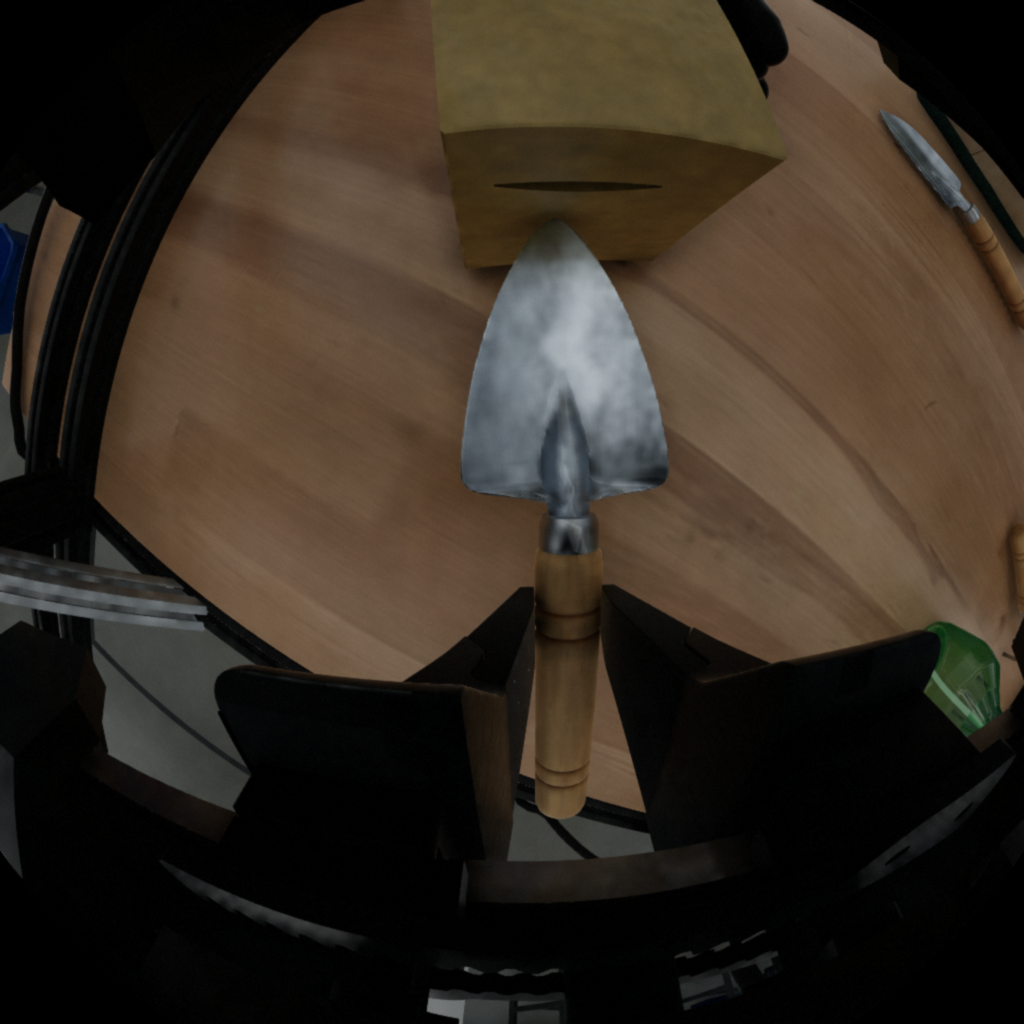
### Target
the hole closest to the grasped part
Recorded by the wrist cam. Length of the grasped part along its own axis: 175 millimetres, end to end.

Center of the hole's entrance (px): (579, 186)
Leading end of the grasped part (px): (555, 218)
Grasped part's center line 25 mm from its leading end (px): (560, 302)
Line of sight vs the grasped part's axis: 59°
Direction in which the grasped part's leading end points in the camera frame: [-0.03, -0.99, -0.15]
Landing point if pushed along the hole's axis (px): (554, 214)

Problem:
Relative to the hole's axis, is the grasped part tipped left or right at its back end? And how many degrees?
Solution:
4° left

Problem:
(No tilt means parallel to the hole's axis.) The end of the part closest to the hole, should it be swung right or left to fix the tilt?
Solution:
It should be swung left.

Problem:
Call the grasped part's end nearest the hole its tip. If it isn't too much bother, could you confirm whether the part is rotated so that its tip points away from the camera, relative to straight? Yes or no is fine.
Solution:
Yes

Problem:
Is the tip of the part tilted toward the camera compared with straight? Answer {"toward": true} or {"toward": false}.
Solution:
{"toward": false}

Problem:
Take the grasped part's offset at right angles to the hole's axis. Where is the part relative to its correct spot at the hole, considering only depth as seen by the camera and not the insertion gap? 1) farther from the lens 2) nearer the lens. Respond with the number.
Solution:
1

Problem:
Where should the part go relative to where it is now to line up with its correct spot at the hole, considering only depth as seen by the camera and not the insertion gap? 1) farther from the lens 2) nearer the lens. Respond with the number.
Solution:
2
